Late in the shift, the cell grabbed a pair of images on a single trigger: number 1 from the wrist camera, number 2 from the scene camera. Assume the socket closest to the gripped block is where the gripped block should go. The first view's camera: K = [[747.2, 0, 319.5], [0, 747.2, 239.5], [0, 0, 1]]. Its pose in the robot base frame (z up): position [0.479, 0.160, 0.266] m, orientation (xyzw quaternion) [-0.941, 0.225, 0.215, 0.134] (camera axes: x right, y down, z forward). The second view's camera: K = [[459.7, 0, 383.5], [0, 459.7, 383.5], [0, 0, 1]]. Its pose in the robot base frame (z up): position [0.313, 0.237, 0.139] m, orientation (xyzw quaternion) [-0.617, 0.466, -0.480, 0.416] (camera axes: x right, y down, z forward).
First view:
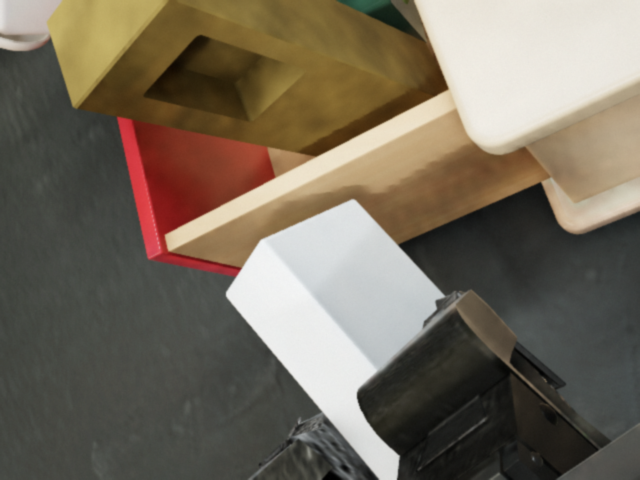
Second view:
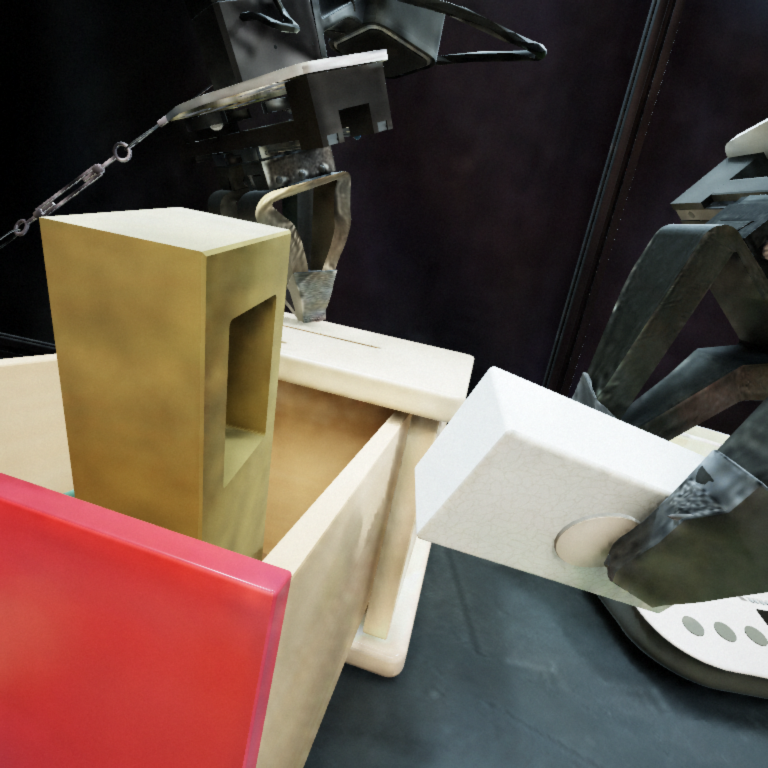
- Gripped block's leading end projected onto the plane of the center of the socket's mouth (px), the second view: [245, 403]
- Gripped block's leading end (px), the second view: [452, 452]
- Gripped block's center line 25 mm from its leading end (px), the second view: [546, 487]
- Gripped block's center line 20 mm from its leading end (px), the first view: [344, 304]
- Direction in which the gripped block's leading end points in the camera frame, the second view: [-0.91, -0.36, -0.23]
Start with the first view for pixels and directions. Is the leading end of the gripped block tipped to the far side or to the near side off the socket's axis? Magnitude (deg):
5° to the near side
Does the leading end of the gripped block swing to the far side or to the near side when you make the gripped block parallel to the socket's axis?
Far side
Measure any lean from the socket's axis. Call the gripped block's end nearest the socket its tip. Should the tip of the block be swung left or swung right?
It should be swung right.
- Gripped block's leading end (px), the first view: [291, 244]
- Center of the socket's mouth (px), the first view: [228, 82]
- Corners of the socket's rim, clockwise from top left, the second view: [229, 320], [276, 293], [265, 436], [223, 490]
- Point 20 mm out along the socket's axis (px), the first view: [253, 144]
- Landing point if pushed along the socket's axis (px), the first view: [228, 91]
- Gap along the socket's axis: 47 mm
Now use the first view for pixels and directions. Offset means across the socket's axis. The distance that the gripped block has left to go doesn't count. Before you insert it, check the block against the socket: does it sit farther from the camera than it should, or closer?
Farther
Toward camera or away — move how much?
4 mm toward the camera.
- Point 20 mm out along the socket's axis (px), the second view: [335, 408]
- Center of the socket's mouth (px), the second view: [250, 389]
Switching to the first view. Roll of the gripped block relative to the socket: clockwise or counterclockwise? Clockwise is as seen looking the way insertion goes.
Counterclockwise
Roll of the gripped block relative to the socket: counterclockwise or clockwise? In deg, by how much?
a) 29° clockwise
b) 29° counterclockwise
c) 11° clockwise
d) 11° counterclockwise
d
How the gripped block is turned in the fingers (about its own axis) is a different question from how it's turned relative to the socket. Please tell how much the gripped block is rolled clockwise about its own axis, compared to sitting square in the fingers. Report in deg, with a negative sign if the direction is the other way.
-18
